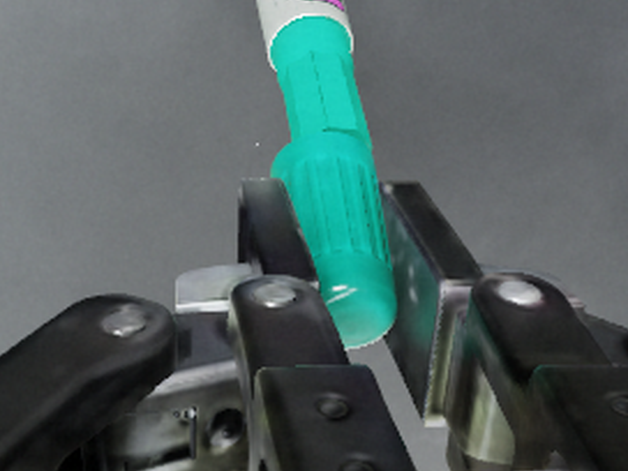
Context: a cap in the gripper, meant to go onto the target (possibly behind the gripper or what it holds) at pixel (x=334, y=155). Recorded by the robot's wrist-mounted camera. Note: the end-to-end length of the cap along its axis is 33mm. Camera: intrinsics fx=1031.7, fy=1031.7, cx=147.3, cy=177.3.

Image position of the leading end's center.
[321, 169]

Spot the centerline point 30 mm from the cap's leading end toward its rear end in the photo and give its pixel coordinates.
[344, 309]

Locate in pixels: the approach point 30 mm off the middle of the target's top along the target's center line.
[364, 287]

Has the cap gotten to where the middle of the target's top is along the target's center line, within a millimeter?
No

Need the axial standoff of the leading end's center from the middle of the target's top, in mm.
5 mm

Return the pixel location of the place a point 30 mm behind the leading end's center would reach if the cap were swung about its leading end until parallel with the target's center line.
[349, 307]

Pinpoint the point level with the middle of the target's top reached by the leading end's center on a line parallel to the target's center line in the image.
[317, 152]

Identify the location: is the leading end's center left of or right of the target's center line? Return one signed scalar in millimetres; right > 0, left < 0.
-3

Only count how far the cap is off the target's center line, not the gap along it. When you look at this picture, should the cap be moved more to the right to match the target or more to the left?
right

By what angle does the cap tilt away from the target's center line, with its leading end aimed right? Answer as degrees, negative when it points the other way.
1

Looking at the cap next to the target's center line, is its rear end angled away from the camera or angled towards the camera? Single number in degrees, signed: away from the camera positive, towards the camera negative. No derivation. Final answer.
1
